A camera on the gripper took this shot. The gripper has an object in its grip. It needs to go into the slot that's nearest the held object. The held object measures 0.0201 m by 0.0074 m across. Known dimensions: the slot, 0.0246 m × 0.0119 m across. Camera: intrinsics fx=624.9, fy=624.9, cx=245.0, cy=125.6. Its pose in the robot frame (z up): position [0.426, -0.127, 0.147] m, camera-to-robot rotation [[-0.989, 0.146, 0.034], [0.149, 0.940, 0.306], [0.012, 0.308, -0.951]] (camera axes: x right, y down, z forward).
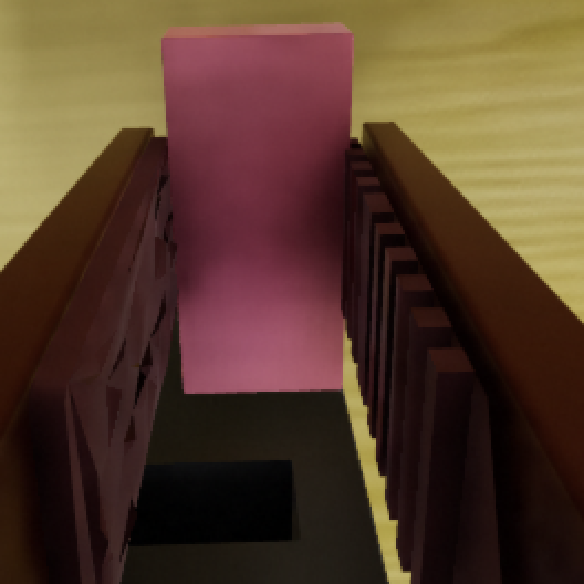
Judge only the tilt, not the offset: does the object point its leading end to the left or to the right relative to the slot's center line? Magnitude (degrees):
0 degrees
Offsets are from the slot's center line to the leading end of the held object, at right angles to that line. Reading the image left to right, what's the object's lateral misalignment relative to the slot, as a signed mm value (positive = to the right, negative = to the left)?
+8 mm
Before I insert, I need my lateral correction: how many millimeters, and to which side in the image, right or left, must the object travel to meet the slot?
8 mm, left
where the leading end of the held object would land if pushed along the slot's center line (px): (263, 459)
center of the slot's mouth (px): (201, 500)
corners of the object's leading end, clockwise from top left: (187, 356), (334, 352), (342, 391), (183, 395)
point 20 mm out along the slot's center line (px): (194, 371)
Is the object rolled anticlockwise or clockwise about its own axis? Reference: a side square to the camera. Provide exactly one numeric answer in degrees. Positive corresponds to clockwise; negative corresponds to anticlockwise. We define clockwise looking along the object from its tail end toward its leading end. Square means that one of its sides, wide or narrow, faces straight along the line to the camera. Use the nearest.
-2
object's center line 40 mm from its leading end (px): (257, 76)
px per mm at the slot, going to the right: 7.8
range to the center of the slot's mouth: 9.4 cm
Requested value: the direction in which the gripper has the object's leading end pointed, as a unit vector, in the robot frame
[0.13, 0.99, 0.00]
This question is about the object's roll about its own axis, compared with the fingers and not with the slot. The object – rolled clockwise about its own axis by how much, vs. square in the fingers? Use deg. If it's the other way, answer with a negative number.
-1
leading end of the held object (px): (262, 372)
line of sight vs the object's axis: 50 degrees
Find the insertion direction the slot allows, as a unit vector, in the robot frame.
[0.13, 0.99, 0.00]
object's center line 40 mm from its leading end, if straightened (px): (257, 76)
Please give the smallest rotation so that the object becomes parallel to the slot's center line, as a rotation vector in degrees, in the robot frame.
[0, 0, 0]
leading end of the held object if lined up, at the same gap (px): (196, 409)
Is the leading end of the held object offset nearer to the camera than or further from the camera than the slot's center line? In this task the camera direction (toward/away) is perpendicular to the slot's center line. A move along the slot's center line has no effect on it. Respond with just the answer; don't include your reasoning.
further
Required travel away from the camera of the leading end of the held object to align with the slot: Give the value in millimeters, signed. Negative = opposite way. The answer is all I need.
-6
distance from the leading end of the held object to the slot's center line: 10 mm
